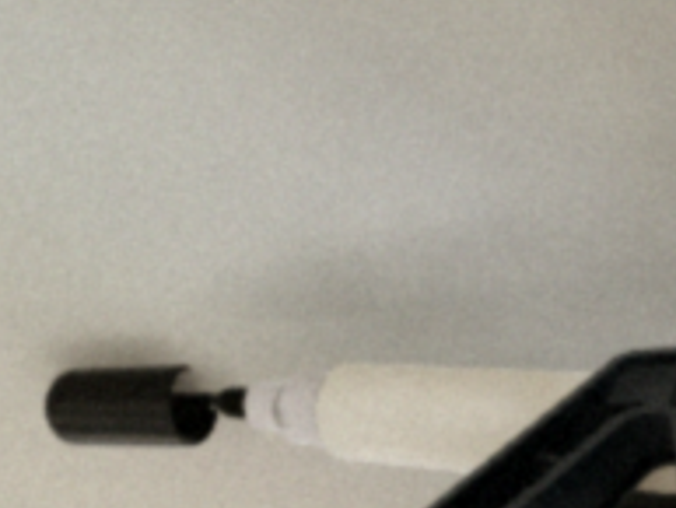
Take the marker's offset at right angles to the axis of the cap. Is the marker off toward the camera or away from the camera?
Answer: toward the camera
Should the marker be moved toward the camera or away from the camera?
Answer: away from the camera
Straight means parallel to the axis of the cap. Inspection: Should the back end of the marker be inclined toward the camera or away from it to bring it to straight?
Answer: The back end should be inclined 4° away from the camera.
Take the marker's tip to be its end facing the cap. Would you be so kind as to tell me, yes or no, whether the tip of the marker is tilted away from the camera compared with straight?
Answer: Yes
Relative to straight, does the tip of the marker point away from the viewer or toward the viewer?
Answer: away
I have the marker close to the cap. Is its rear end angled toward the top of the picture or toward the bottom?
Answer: Bottom
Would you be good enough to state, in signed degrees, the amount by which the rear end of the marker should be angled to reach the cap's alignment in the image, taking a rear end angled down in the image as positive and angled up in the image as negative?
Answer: -4°
